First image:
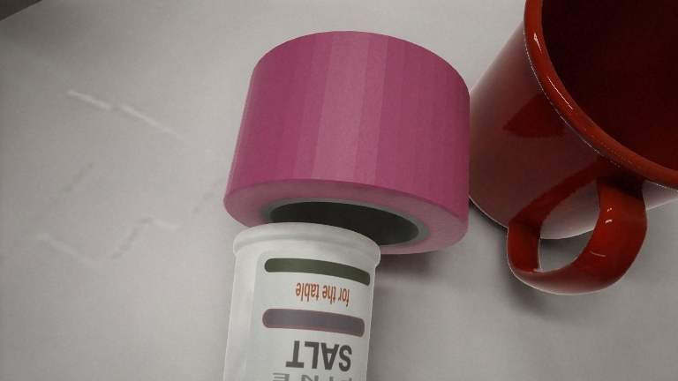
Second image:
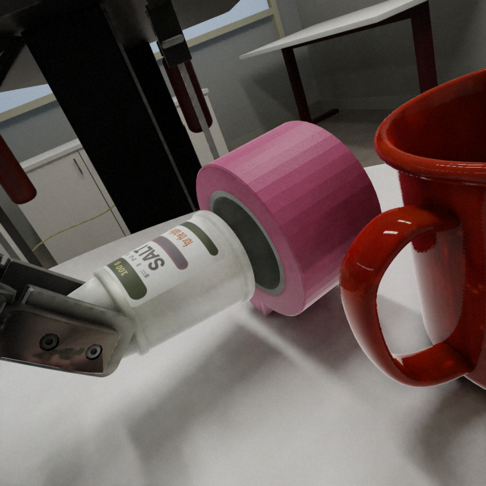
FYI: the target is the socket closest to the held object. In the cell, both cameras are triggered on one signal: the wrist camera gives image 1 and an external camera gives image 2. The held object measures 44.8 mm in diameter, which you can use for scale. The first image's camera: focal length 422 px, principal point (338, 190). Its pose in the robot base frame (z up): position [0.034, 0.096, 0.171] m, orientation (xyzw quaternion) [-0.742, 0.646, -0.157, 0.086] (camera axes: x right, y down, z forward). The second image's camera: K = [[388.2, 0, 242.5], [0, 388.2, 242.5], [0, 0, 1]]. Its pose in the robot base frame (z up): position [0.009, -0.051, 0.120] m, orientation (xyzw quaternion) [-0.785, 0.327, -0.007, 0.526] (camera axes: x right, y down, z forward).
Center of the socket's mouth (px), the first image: (343, 226)
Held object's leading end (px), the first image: (308, 246)
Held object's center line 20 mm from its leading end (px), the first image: (301, 312)
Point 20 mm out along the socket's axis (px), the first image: (335, 292)
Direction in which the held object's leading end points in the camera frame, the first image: [0.07, -0.91, 0.42]
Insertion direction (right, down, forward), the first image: [0.12, -0.93, 0.34]
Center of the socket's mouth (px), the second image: (244, 244)
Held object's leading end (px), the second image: (224, 255)
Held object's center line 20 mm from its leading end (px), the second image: (186, 276)
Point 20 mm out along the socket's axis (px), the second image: (205, 269)
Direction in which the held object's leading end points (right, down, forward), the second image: [0.79, -0.45, 0.42]
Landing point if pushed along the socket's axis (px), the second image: (236, 247)
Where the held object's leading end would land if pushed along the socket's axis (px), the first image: (311, 226)
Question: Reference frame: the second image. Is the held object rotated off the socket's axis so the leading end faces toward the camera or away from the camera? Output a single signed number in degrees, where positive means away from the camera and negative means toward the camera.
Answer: 4
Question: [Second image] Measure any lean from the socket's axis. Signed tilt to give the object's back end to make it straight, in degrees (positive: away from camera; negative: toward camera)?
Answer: +4°
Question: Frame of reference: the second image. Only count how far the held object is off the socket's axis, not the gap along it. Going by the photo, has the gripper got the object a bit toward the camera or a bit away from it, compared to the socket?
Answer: A bit away from the camera, 10.8 mm.
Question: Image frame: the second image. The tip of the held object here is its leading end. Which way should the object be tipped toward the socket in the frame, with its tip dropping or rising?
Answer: rising
